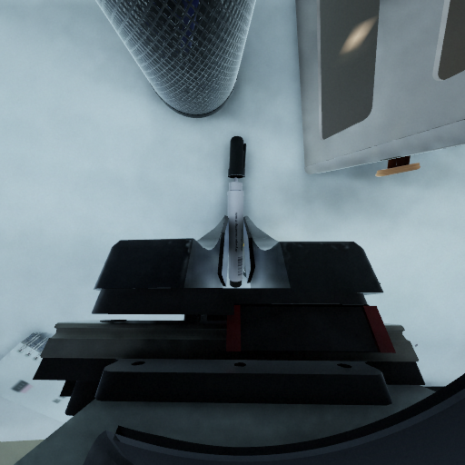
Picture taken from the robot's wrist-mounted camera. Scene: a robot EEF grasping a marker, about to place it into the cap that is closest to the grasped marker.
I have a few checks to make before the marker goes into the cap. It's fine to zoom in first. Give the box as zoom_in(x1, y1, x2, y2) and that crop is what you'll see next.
zoom_in(180, 140, 280, 240)
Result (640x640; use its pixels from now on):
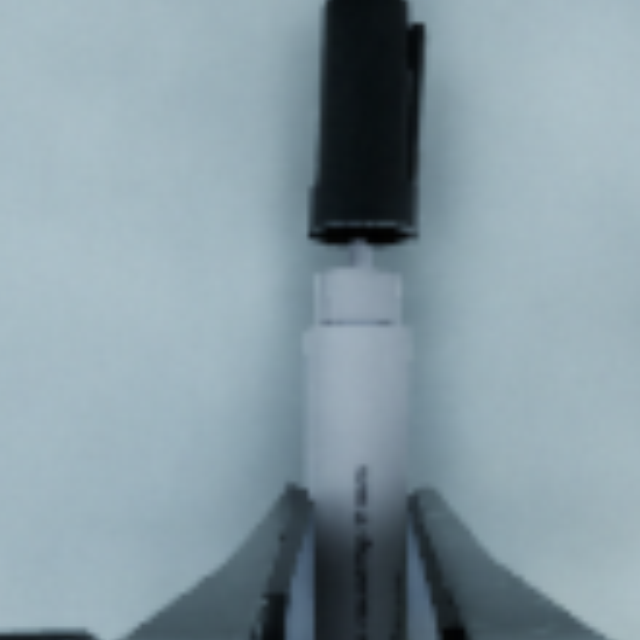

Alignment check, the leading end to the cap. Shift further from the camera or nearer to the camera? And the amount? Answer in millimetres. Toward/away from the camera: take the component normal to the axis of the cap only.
Hard to tell from this view: probably between 3.0 mm nearer and 12.0 mm further. A closer look or another angle would help.

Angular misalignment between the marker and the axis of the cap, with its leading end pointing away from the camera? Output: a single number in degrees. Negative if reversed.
0

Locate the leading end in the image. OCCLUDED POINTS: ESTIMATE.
[359, 240]

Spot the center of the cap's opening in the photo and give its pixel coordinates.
[363, 236]

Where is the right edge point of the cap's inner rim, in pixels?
[411, 236]

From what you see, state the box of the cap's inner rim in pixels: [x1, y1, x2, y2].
[316, 223, 410, 247]

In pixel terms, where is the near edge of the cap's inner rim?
[363, 223]

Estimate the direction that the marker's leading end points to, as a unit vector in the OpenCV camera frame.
[0.00, -0.99, -0.14]

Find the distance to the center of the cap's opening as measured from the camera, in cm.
14.6 cm

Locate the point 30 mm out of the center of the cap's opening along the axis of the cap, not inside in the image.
[360, 440]

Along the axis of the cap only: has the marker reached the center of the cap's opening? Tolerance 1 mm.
yes

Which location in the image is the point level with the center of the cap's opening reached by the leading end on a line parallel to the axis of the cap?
[360, 235]

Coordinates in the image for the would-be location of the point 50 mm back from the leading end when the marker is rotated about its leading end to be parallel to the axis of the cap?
[356, 575]

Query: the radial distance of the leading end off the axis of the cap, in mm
0.5 mm
